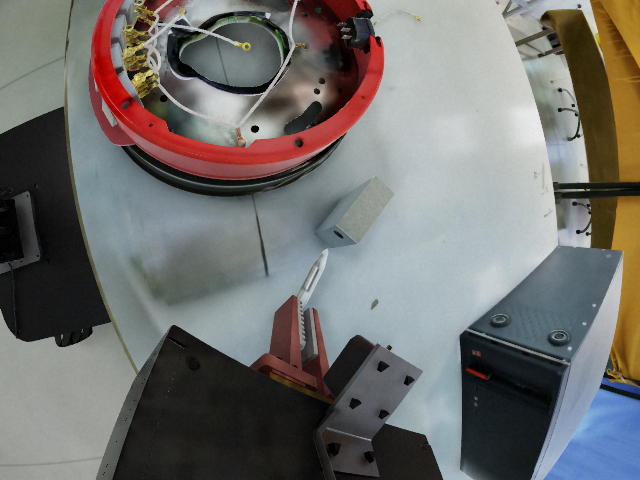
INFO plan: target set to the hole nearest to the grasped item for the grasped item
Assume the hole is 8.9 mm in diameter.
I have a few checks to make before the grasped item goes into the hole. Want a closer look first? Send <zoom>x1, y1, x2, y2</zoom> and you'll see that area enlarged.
<zoom>260, 200, 360, 300</zoom>
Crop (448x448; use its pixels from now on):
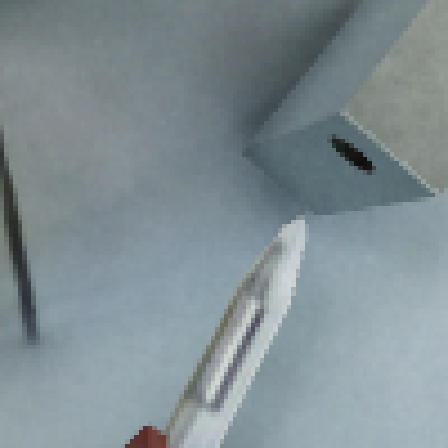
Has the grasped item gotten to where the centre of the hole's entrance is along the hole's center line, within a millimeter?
no
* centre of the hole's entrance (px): [351, 154]
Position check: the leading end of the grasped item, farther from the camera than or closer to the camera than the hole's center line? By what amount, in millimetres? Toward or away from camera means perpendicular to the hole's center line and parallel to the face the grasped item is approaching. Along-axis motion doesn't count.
Unclear from this view: probably between 5.0 mm closer and 6.0 mm farther. I'd look again from closer, or from another side.
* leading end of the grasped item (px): [301, 219]
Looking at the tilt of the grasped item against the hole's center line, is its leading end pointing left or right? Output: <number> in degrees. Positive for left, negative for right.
10
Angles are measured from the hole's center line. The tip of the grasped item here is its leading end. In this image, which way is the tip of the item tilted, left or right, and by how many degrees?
Left, 10 degrees
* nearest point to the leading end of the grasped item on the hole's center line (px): [302, 218]
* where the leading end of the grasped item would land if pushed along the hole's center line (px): [351, 155]
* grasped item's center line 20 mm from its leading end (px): [247, 327]
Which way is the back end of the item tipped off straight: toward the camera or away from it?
The back end is tipped toward the camera.
